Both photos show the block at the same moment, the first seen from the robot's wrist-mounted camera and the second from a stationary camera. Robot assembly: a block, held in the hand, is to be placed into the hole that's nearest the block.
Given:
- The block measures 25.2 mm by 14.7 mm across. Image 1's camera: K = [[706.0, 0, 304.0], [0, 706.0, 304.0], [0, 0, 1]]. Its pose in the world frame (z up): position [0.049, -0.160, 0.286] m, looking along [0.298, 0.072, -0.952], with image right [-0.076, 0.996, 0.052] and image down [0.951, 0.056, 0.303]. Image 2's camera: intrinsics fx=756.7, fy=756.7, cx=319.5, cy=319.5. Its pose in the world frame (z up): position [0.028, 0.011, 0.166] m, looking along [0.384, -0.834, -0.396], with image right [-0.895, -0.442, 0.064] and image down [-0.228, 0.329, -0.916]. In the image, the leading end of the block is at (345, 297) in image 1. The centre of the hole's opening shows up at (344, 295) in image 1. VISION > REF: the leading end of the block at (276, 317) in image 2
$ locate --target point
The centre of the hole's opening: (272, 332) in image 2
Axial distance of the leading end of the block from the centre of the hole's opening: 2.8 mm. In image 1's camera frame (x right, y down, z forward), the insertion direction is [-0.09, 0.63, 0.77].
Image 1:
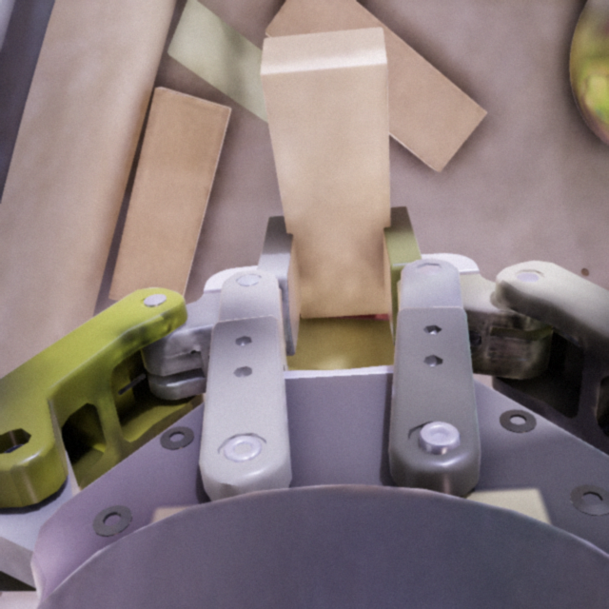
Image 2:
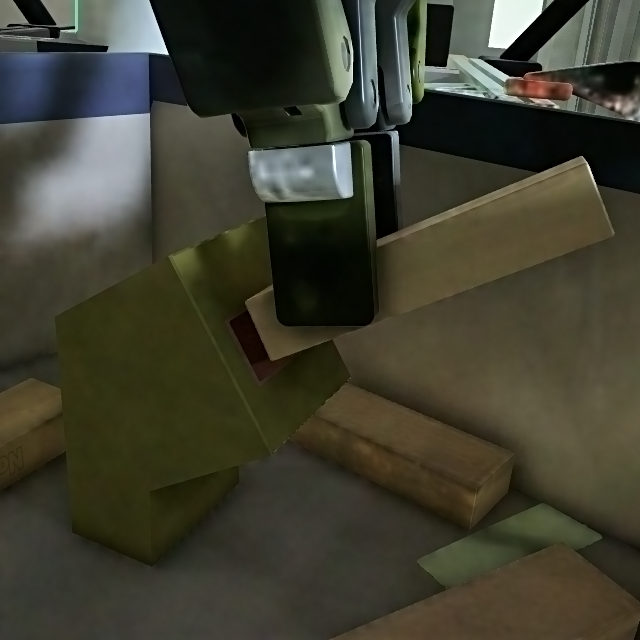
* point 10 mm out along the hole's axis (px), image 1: (349, 272)
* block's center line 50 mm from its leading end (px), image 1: (332, 151)
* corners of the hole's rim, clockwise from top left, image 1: (299, 273), (386, 278), (390, 318), (299, 314)
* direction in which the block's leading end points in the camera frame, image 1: [0.11, 0.66, 0.74]
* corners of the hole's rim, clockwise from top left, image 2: (228, 321), (284, 287), (311, 341), (259, 382)
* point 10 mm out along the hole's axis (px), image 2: (305, 318)
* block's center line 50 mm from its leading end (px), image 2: (477, 239)
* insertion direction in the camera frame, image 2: [-0.78, 0.31, 0.54]
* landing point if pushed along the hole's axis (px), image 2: (267, 321)
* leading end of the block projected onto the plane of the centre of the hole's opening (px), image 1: (344, 303)
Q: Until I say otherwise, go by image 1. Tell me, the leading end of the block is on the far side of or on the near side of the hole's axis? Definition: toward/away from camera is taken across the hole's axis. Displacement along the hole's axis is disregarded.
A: near side
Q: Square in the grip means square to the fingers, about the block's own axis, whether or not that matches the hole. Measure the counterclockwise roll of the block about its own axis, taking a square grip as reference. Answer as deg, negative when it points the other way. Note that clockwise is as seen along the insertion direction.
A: -1
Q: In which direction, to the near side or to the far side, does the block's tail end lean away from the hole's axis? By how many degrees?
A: 0°
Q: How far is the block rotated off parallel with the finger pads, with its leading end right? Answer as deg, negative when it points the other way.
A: 1
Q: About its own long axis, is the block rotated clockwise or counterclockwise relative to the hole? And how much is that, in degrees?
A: clockwise, 1°
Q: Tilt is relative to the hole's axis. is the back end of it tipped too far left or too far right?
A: left
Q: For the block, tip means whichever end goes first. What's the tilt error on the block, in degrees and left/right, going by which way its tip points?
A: 12° right
